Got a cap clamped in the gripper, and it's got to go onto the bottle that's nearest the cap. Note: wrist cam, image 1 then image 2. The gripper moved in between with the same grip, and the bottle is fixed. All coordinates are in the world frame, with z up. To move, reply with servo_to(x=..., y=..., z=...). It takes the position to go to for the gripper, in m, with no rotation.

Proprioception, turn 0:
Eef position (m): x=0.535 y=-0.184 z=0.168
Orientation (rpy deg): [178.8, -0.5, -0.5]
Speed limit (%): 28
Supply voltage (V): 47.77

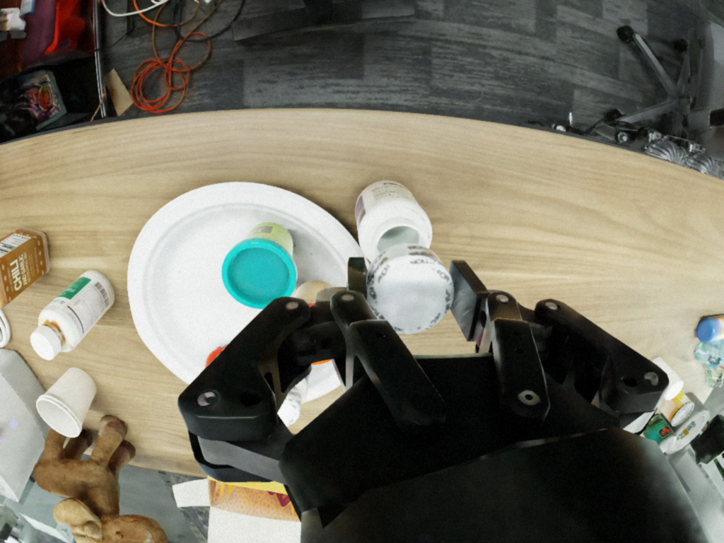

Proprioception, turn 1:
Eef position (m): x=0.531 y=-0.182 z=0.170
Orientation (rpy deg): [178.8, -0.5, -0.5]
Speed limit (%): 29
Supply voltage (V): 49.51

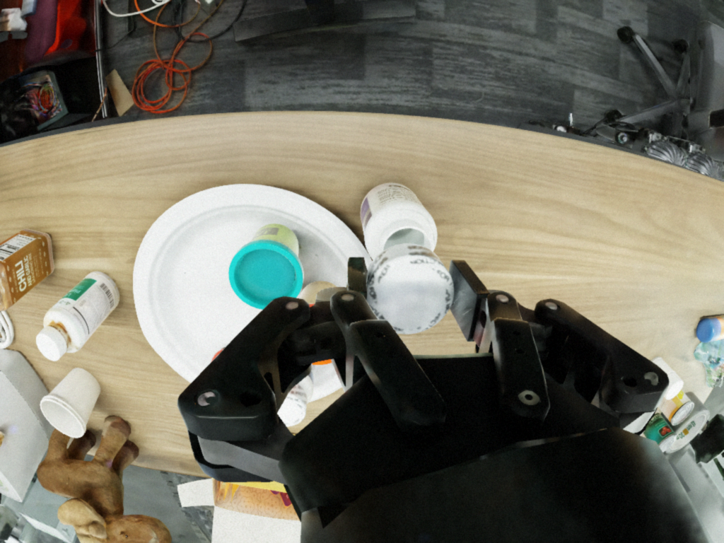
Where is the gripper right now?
x=0.531 y=-0.182 z=0.170
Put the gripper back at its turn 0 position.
servo_to(x=0.535, y=-0.184, z=0.168)
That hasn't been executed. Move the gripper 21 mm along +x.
servo_to(x=0.552, y=-0.182, z=0.170)
